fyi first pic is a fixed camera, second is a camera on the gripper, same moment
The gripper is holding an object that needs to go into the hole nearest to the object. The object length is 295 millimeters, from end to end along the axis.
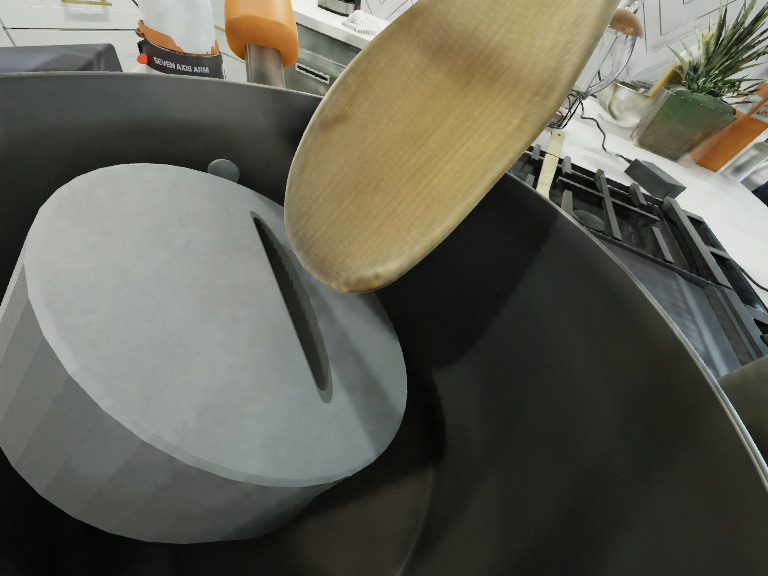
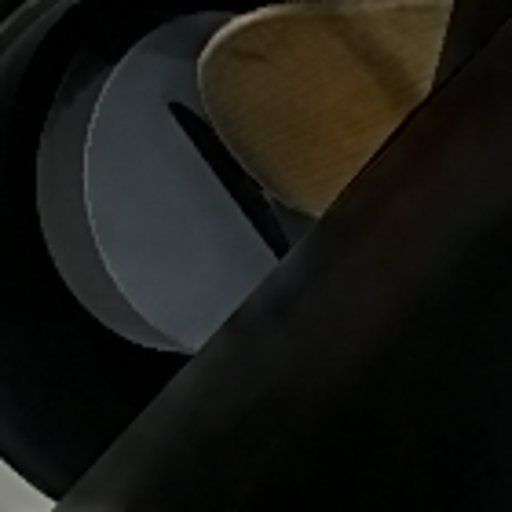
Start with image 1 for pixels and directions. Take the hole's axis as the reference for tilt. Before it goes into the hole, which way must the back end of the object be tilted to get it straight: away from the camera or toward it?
The back end must be tilted 8° toward the camera.

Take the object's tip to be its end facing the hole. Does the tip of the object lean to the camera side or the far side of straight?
It leans to the camera side, by 8°.

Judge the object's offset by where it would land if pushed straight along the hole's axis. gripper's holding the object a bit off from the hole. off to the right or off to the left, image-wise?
to the left

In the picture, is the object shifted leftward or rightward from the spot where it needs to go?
It's shifted leftward.

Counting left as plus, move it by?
-3.9 mm

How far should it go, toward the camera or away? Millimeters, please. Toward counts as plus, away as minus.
+7.1 mm

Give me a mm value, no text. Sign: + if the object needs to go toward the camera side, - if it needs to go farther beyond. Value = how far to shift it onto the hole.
7.1

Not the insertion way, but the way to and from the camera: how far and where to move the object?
7.1 mm closer to the camera
